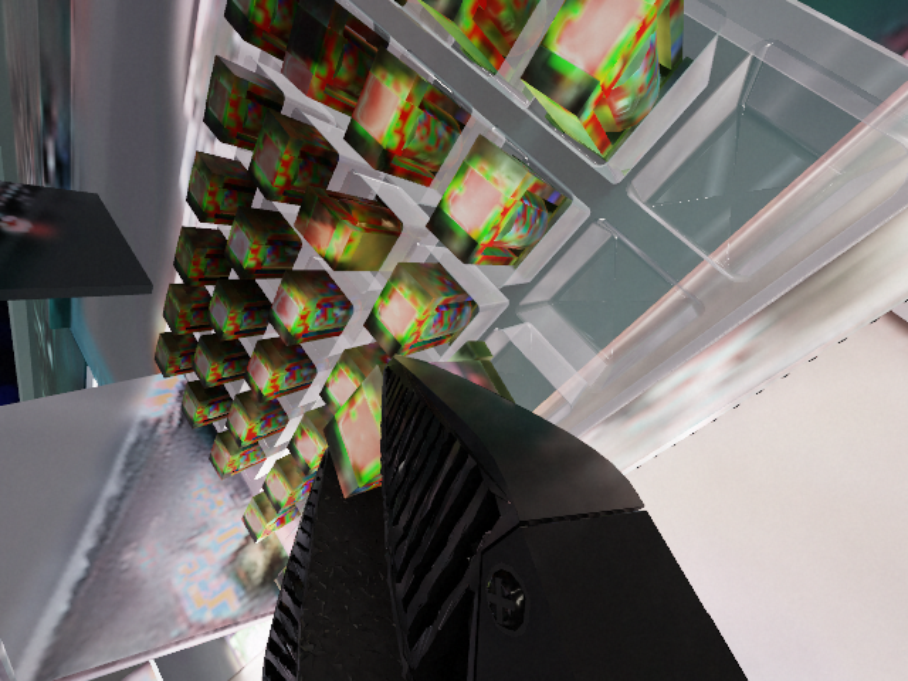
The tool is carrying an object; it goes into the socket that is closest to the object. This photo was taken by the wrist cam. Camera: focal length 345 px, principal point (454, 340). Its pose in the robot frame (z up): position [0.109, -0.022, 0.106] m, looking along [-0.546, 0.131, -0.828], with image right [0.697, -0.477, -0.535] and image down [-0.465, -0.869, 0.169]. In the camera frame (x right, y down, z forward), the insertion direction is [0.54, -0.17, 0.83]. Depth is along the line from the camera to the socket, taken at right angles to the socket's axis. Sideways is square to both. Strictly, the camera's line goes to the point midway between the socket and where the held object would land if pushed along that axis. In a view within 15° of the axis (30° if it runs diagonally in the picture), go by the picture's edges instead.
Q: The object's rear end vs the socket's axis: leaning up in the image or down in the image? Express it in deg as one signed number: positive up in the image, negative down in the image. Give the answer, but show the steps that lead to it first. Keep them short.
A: Leading end at (487, 407)
50 mm back along its center line: (367, 433)
If it were straight, that would be at (391, 477)
The difference has a component of 50.7 px up in the image
At about 4.17 px/mm, that's 50.7 / 4.17 = 12.2 mm
Its rear end leans asin(12.2 / 50) = 14° that way, so its leading end points down in the image
=> +14
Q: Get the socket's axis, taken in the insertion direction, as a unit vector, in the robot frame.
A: [0.00, 0.00, -1.00]
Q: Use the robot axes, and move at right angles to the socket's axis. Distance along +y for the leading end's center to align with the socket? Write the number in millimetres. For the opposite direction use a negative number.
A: 0.0
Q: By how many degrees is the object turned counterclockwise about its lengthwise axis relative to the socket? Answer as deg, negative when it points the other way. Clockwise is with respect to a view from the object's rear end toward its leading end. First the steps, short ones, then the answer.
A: Across its leading end, its midline runs from (467, 371) to (509, 448)
Matched to the socket, that would run from (465, 373) to (511, 446)
So it's rolled about 4° clockwise
=> -4
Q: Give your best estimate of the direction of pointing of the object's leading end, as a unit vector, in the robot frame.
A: [0.05, -0.24, -0.97]
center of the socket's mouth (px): (499, 399)
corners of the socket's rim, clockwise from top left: (497, 325), (576, 411), (500, 468), (437, 389)
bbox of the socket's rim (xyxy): [437, 325, 576, 468]
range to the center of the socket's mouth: 13.5 cm
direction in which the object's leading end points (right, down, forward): [0.67, 0.02, 0.74]
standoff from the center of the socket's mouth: 10.6 mm
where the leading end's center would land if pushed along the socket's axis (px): (500, 398)
